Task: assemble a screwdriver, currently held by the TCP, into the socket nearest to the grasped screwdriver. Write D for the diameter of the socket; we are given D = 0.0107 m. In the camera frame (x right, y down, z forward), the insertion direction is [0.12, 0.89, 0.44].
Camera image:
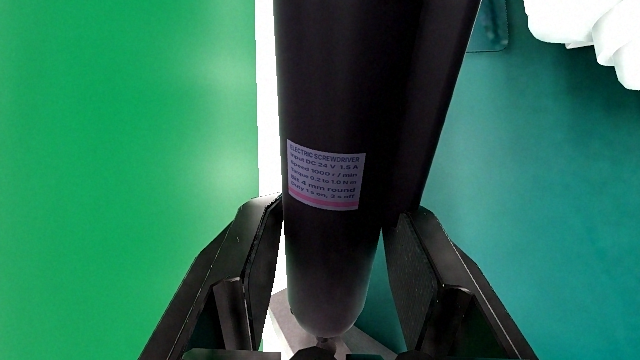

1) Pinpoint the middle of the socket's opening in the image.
(325, 348)
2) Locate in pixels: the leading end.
(322, 334)
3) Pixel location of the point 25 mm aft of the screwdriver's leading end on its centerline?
(325, 306)
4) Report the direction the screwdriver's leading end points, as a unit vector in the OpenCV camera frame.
[-0.04, 0.83, 0.56]
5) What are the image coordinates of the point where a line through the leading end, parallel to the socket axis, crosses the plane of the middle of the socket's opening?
(323, 336)
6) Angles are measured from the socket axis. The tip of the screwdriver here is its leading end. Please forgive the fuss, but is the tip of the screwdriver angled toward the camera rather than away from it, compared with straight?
No
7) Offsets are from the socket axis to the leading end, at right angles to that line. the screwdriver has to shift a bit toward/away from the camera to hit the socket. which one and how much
toward, 6.7 mm
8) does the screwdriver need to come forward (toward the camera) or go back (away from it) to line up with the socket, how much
forward, 6.7 mm
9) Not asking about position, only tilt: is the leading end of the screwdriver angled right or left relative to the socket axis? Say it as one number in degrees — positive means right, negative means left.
-8
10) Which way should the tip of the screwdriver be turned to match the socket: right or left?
Right
